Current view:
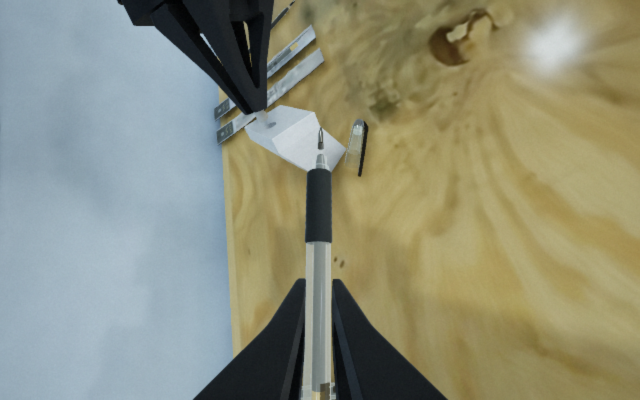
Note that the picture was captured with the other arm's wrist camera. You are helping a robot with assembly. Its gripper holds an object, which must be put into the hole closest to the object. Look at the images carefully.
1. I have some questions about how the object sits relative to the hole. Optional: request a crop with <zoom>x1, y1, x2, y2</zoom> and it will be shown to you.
<zoom>210, 90, 310, 190</zoom>
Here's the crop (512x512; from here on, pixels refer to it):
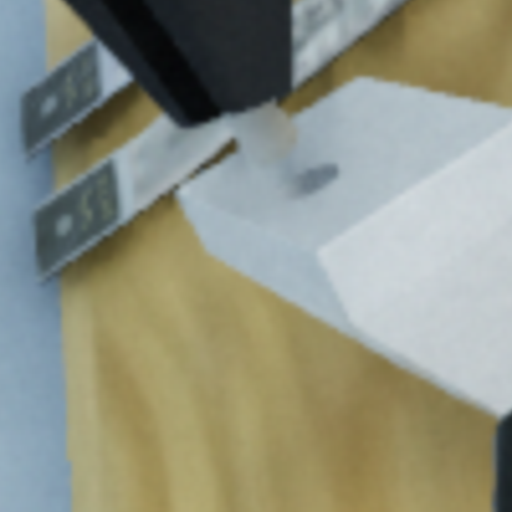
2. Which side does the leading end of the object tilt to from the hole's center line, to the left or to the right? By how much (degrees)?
10° right
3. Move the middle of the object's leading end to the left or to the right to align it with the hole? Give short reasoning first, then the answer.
Leading end at (274,145), hole at (308,182)
Gap along the axis ≈ 7.3 mm
Pushed straight in, it lands at (296,187)
Its miss has a component of 13.4 px to the left
Scale that way ≈ 6.45 px/mm
Offset = 13.4 / 6.45 = 2.1 mm
Answer: right
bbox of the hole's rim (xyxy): [277, 164, 339, 200]
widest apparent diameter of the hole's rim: 68 px
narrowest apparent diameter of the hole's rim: 23 px
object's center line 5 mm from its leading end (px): (255,121)
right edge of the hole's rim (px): (339,167)
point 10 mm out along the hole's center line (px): (279,123)
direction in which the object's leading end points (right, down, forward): [0.43, 0.52, 0.74]
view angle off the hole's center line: 71°
